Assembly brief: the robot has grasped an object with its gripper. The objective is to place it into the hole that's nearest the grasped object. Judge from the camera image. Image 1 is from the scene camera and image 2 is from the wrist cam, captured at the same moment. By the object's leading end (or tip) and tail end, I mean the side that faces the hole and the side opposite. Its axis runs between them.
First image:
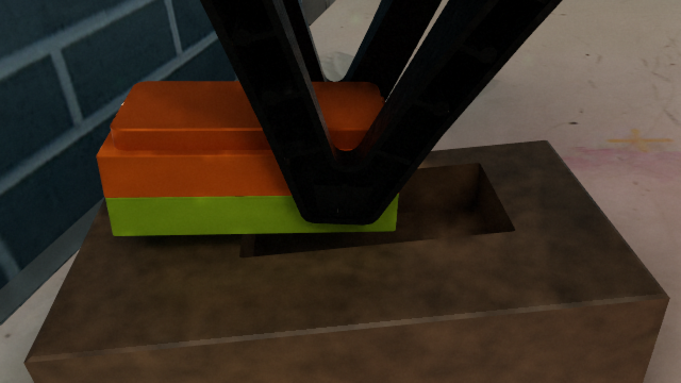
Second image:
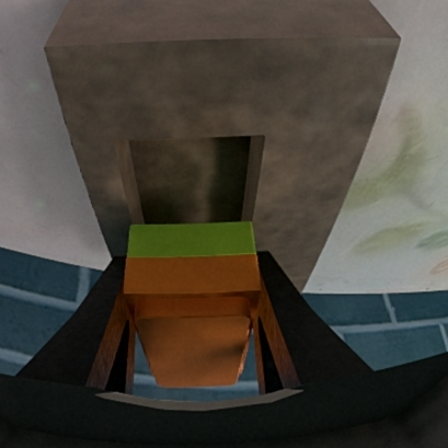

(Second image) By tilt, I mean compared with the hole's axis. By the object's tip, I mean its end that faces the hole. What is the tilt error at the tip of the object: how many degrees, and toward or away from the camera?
6° away from the camera

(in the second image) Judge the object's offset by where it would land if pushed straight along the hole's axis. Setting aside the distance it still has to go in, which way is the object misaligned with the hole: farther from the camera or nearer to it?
Farther

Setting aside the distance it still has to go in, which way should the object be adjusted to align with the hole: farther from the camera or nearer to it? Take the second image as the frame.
Nearer
